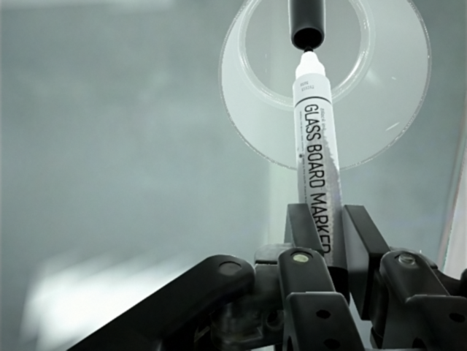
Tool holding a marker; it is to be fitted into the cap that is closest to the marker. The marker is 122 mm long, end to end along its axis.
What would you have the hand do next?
Tilt the marker's back end 2° away from the camera, pivoting on its leading end. Shift the marker 4.2 mm away from the camera. Then guide it straight in.
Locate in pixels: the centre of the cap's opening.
(307, 38)
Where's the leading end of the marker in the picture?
(308, 46)
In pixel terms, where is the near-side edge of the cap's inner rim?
(307, 27)
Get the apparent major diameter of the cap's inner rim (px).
29 px
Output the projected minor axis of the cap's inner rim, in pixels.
21 px
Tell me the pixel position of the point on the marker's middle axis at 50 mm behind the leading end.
(315, 134)
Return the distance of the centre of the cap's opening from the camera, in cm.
24.2 cm
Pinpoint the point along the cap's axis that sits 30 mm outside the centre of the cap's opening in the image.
(309, 87)
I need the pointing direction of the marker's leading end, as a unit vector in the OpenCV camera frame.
[0.03, -0.84, 0.55]
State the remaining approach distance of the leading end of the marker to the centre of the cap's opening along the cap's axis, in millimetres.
9.4 mm
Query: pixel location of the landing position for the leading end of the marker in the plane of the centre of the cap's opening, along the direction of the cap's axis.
(307, 32)
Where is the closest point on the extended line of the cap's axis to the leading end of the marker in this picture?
(308, 53)
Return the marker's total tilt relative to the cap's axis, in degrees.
3°
